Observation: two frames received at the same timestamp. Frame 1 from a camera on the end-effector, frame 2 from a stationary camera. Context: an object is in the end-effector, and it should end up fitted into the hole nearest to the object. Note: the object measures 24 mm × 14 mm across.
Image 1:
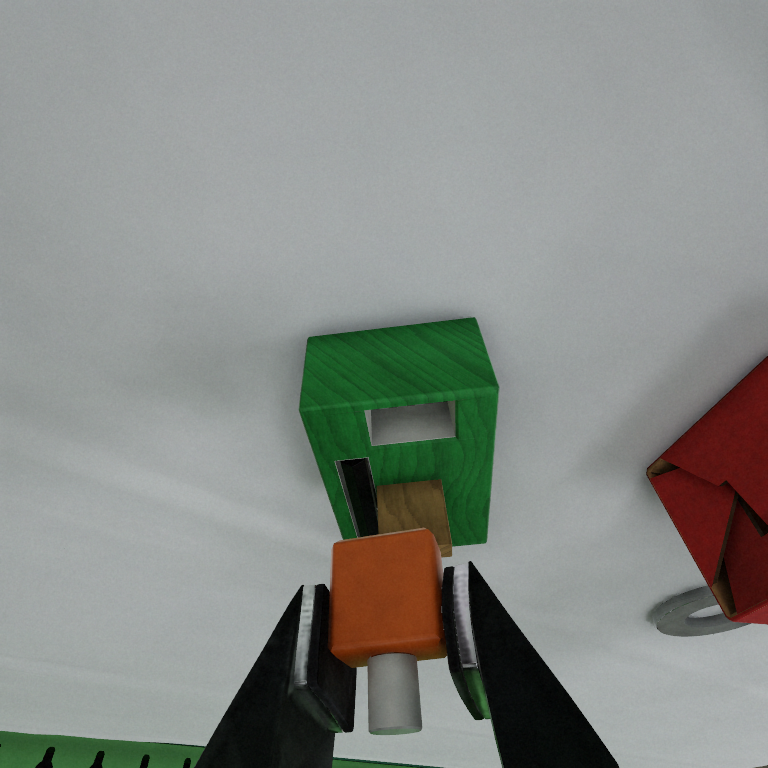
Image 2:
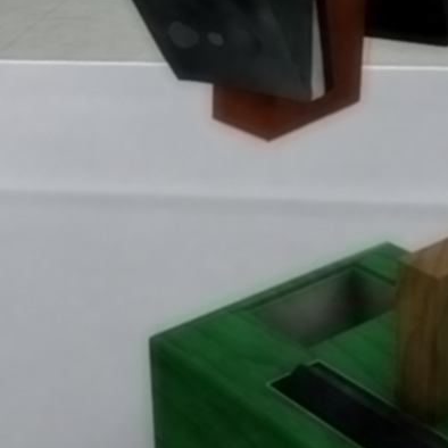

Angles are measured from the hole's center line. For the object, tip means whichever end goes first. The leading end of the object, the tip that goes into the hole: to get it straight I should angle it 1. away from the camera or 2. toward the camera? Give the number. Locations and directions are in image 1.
1
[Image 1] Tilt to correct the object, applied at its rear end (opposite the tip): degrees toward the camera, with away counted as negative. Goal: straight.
5°
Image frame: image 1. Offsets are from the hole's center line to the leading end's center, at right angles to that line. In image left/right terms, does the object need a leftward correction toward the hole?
No
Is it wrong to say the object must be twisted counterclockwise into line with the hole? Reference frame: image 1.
Yes
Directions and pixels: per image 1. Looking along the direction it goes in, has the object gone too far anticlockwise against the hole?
Yes
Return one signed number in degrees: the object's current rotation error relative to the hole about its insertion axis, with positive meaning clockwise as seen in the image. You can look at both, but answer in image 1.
-8
